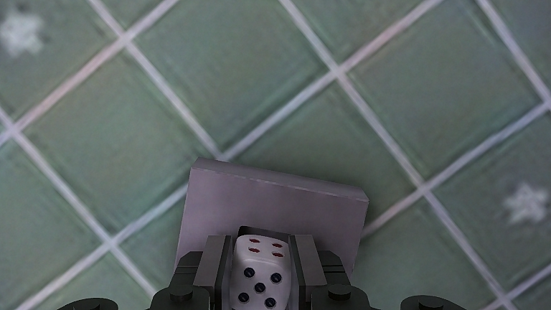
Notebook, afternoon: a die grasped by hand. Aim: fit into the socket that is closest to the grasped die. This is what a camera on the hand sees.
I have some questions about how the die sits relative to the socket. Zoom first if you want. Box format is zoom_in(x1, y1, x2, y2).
zoom_in(150, 120, 340, 310)
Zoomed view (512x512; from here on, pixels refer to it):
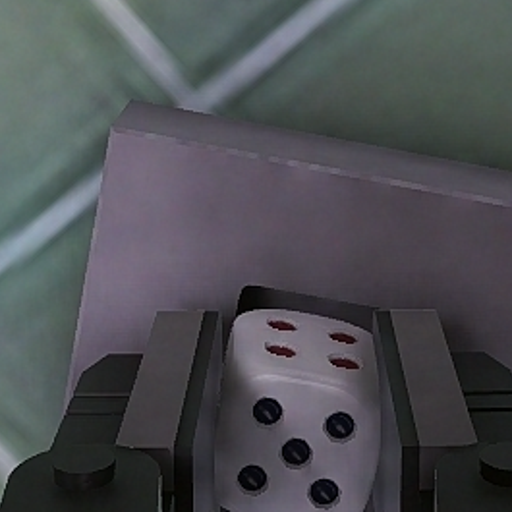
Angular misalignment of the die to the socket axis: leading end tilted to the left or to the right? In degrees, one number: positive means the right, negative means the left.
-1.2
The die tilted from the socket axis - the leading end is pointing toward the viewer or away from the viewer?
Toward
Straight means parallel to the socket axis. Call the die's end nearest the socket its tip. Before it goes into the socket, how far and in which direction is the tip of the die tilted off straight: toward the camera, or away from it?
2.7° toward the camera
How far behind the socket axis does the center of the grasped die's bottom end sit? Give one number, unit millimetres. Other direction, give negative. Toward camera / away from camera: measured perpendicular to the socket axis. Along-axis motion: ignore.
-2
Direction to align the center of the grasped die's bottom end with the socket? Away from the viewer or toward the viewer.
Away
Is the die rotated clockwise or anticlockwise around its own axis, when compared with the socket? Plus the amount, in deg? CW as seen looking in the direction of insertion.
1.4° clockwise
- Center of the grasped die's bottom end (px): (296, 381)
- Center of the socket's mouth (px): (319, 391)
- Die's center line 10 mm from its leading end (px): (296, 420)
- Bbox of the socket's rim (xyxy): [207, 282, 434, 497]
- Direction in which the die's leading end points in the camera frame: [-0.02, -0.23, 0.97]
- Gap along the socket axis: 1 mm
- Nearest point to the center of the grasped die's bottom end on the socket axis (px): (319, 395)
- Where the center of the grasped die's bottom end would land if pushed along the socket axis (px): (297, 377)
